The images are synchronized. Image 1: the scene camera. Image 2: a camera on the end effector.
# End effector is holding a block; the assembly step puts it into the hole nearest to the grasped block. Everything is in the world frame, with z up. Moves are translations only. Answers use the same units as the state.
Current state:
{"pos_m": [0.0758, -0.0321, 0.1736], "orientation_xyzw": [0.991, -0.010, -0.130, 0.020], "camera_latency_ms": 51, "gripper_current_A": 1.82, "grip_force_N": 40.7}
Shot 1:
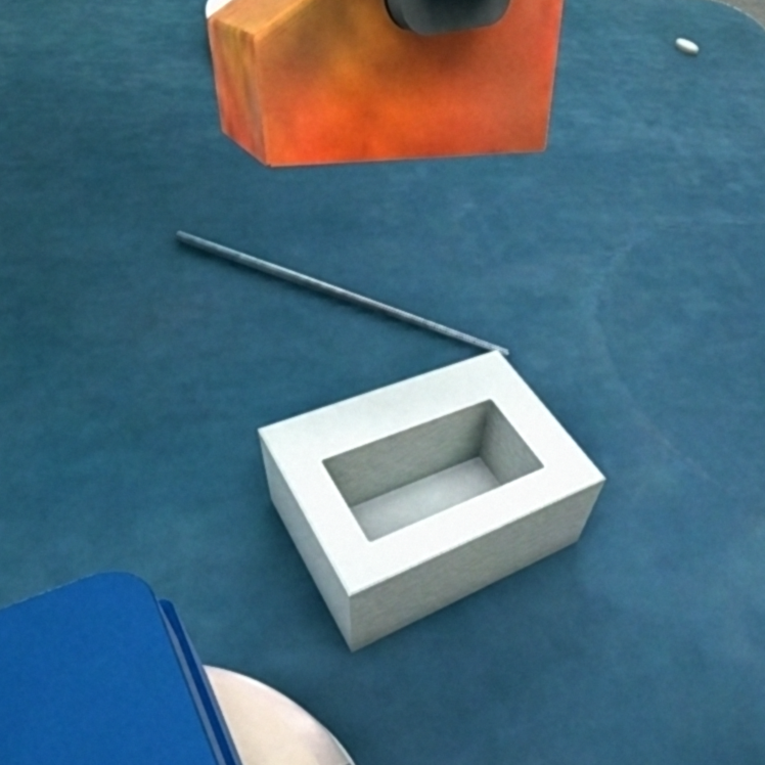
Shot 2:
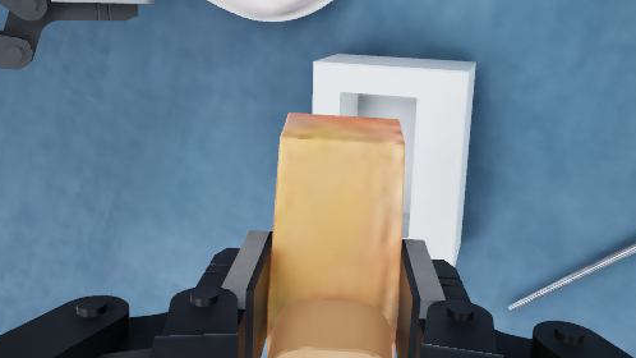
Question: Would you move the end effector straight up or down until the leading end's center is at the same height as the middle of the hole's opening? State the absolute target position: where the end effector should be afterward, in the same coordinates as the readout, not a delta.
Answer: [0.0758, -0.0321, 0.0681]

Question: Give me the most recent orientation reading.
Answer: [0.991, -0.010, -0.130, 0.020]
